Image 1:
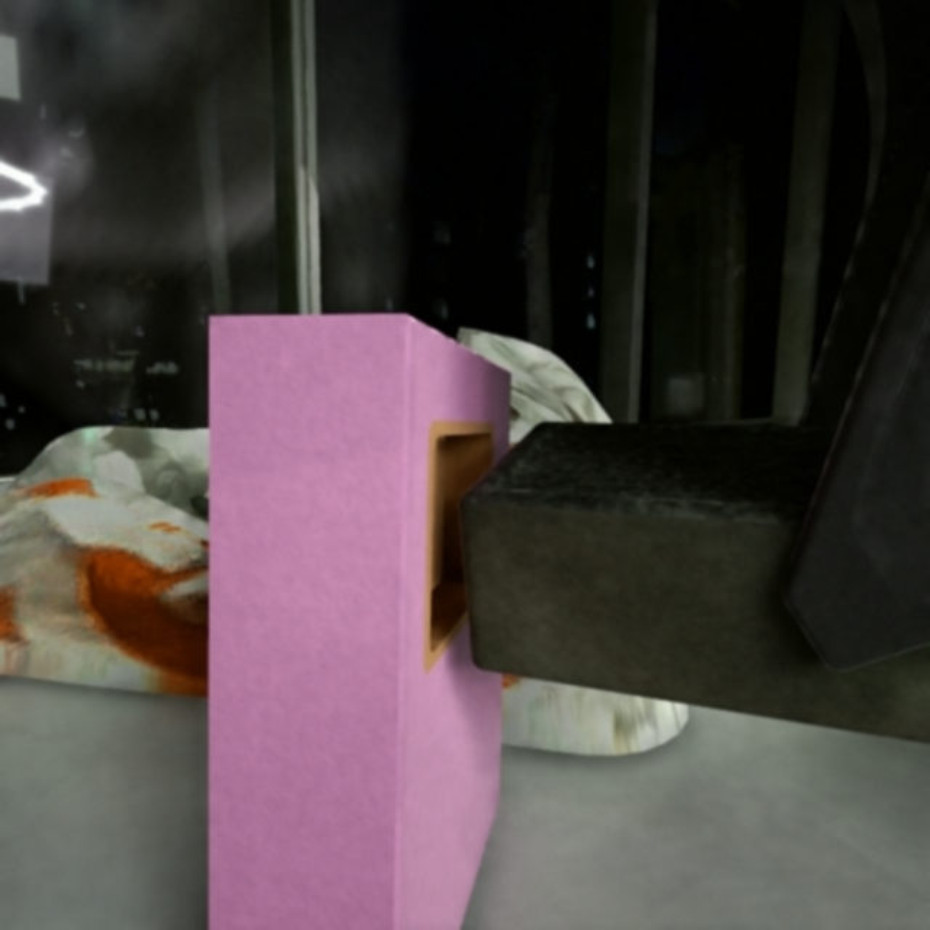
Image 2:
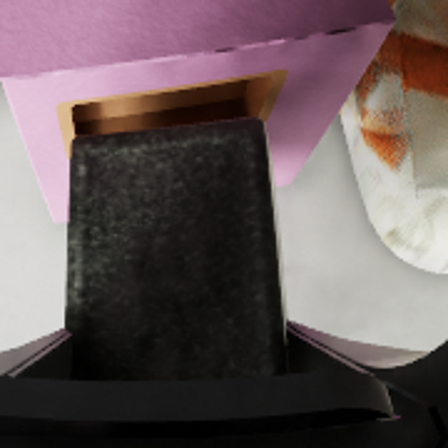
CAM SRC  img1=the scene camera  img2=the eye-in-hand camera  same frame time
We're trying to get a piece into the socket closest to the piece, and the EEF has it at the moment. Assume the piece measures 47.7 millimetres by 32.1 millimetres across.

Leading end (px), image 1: [506, 530]
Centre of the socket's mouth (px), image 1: [466, 524]
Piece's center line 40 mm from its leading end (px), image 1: [730, 548]
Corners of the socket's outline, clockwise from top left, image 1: [434, 435], [492, 432], [487, 584], [429, 657]
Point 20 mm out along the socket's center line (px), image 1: [570, 530]
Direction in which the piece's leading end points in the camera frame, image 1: [-0.93, -0.04, 0.37]
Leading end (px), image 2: [176, 147]
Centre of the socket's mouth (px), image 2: [171, 120]
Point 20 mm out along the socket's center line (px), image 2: [186, 190]
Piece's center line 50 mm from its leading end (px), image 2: [183, 340]
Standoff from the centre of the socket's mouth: 7.8 mm
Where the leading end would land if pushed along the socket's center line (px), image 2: [170, 121]
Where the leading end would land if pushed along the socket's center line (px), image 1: [466, 528]
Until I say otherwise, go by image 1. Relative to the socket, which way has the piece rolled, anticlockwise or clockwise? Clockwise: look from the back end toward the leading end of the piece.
Anticlockwise
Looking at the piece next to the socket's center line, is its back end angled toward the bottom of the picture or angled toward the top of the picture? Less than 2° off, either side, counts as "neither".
neither
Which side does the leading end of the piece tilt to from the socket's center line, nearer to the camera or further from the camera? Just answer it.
Further
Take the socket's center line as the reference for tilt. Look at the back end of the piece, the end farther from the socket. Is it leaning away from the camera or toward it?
Toward it
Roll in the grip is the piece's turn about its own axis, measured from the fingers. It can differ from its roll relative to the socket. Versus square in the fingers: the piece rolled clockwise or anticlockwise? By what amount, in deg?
Anticlockwise, 11°
